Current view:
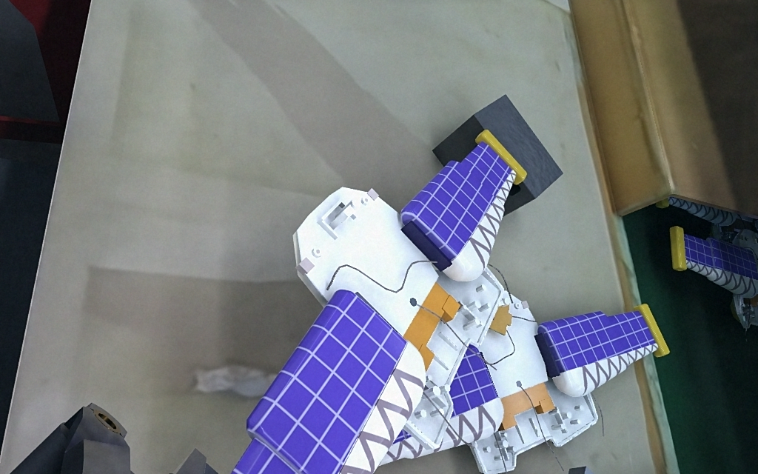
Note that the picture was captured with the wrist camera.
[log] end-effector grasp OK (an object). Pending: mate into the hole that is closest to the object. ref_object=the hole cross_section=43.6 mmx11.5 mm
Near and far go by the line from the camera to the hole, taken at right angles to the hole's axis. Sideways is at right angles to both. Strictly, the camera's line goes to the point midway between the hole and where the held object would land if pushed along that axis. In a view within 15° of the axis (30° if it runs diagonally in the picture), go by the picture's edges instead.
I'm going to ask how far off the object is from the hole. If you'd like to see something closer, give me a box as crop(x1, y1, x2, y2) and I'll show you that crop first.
crop(300, 50, 580, 330)
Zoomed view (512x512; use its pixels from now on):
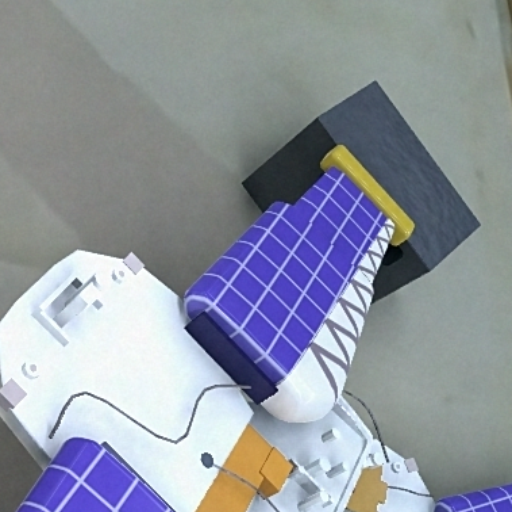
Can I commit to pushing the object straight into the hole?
Not yet. Swing the object's rear end 10° up in the image and 12° away from the camera, pivoting on its leading end. Move the object 5 mm down in the image and 17 mm away from the camera. Then guide it straight in.
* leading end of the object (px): (371, 189)
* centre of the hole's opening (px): (360, 215)
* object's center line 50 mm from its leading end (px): (330, 255)
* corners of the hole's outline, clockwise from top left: (317, 175), (336, 160), (405, 255), (384, 268)
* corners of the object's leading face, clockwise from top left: (325, 154), (341, 141), (417, 224), (400, 236)
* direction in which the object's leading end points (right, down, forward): [0.43, -0.53, 0.73]
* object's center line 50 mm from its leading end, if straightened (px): (291, 249)
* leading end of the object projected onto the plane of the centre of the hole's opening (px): (382, 181)
